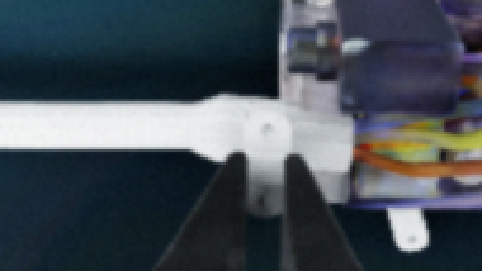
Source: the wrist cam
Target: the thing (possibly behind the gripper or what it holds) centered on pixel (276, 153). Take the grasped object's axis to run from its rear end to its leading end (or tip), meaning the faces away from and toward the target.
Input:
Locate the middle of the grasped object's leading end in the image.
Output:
(266, 154)

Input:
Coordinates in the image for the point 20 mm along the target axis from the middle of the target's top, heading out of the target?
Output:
(275, 244)

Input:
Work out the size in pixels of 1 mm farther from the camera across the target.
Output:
4.6

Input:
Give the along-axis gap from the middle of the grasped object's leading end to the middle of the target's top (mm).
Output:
5 mm

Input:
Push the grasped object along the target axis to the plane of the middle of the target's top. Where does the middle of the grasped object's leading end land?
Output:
(267, 136)

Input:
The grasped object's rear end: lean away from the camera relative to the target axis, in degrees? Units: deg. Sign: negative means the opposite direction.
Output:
-1.1

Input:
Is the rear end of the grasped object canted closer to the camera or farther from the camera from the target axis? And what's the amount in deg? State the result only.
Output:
Closer, 1.1 degrees

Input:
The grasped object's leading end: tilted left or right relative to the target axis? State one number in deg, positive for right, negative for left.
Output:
+0.4

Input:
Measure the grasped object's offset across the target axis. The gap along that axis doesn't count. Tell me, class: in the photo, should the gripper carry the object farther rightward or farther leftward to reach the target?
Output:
It should carry it farther rightward.

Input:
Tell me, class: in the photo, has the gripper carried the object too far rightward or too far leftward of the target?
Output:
It has carried it too far leftward.

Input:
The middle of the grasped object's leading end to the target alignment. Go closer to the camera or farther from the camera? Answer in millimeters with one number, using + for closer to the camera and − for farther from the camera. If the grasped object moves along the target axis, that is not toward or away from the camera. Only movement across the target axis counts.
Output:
-4
